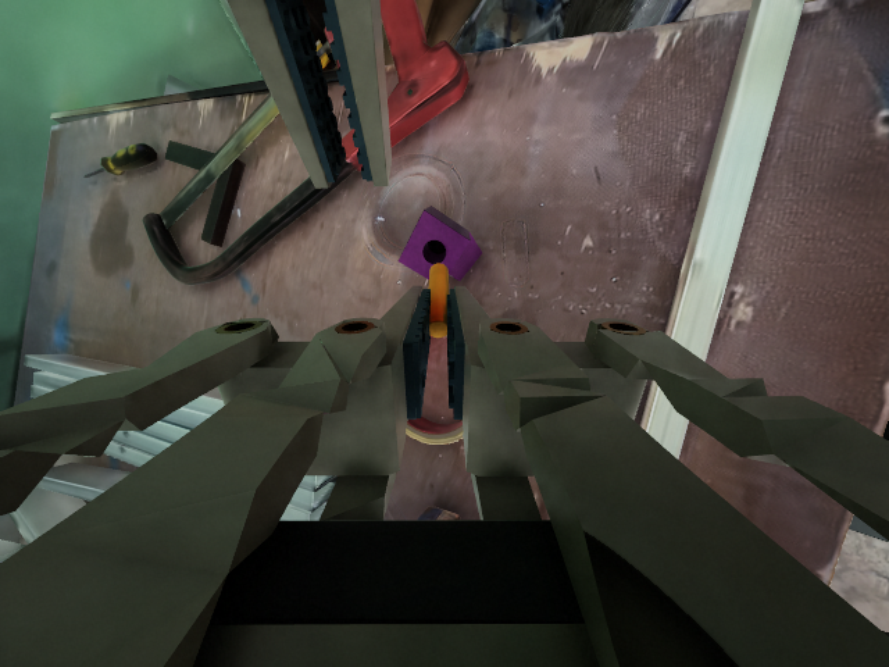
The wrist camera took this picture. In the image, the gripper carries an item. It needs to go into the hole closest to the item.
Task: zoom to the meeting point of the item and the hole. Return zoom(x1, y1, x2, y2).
zoom(360, 210, 500, 350)
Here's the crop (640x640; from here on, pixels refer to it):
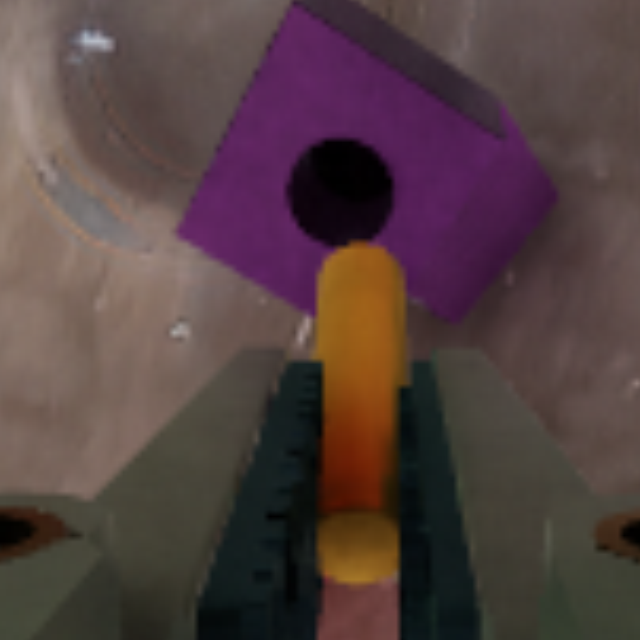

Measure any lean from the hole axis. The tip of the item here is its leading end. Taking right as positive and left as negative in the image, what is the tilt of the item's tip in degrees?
-4°

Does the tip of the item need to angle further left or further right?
Further right

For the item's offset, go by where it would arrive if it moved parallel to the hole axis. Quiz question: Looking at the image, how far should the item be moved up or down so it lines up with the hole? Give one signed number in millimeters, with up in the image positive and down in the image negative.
+4.3 mm

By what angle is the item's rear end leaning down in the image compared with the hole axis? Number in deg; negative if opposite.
15
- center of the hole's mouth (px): (340, 194)
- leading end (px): (361, 269)
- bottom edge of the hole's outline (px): (341, 248)
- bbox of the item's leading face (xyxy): [325, 236, 398, 301]
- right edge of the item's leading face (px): (398, 269)
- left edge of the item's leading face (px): (325, 270)
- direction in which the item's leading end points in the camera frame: [-0.01, -0.70, 0.71]

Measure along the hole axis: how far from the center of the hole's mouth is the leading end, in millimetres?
Can't tell exactly when looking along the axis: roughly 13 to 28 mm. A look from the side would help.
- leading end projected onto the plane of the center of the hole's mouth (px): (372, 231)
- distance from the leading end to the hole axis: 5.7 mm
